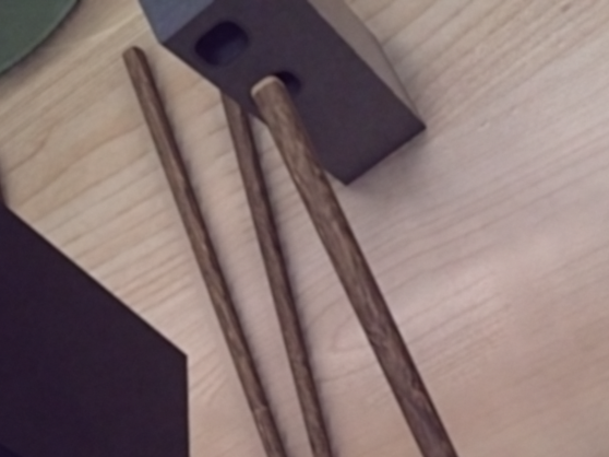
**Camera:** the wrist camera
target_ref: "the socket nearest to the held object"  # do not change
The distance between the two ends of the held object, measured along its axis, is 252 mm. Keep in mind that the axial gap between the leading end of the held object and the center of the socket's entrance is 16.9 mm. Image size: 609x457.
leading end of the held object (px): (267, 87)
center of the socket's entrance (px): (221, 43)
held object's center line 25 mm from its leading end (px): (306, 171)
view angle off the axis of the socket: 50 degrees
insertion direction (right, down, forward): [-0.42, -0.85, 0.31]
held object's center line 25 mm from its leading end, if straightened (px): (309, 170)
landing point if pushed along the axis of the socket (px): (239, 34)
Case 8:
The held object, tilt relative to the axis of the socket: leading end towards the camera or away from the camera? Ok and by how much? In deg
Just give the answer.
1 degree away
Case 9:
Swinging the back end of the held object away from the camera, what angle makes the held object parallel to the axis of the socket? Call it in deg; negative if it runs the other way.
1
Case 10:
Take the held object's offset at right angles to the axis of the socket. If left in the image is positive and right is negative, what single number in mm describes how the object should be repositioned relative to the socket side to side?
+4.8 mm
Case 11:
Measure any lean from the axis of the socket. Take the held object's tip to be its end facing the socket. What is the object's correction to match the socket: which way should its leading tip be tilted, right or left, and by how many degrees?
Left, 2 degrees
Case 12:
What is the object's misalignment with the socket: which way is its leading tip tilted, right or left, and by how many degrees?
Right, 2 degrees
